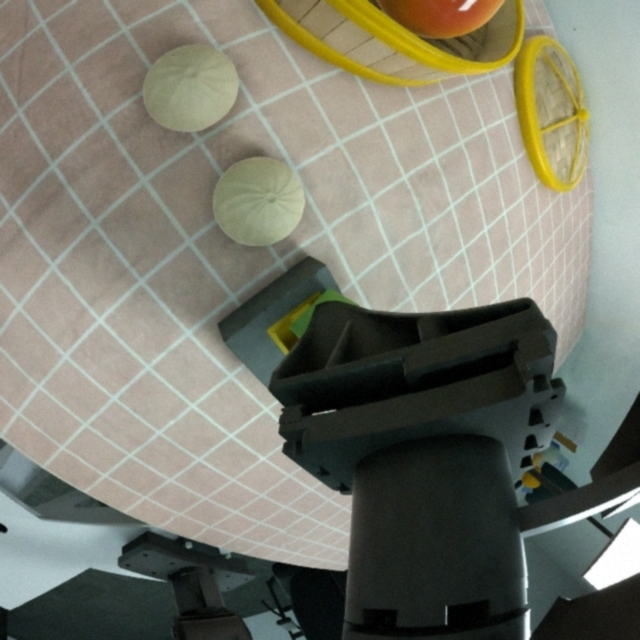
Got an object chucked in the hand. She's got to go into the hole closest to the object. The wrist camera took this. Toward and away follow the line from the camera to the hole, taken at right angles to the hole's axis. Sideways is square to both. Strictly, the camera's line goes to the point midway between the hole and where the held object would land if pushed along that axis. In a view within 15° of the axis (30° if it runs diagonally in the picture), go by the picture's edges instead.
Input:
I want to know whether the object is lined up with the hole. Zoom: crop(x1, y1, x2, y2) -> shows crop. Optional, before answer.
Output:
crop(250, 230, 400, 380)
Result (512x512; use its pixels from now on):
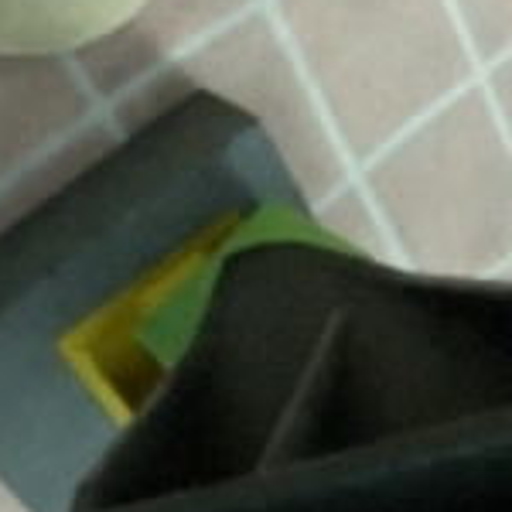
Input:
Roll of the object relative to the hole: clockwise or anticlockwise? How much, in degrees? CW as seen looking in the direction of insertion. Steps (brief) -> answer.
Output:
Across its leading end, its midline runs from (186, 385) to (319, 256)
Matched to the hole, that would run from (179, 377) to (324, 264)
So it's rolled about 8° anticlockwise
=> anticlockwise, 8°
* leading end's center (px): (253, 320)
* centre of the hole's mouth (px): (198, 349)
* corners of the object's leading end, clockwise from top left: (130, 330), (270, 195), (362, 311), (236, 434)
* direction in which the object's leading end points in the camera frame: [-0.43, -0.38, 0.82]
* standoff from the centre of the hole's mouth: 7.5 mm
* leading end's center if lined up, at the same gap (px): (214, 366)
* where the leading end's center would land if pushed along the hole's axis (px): (236, 305)
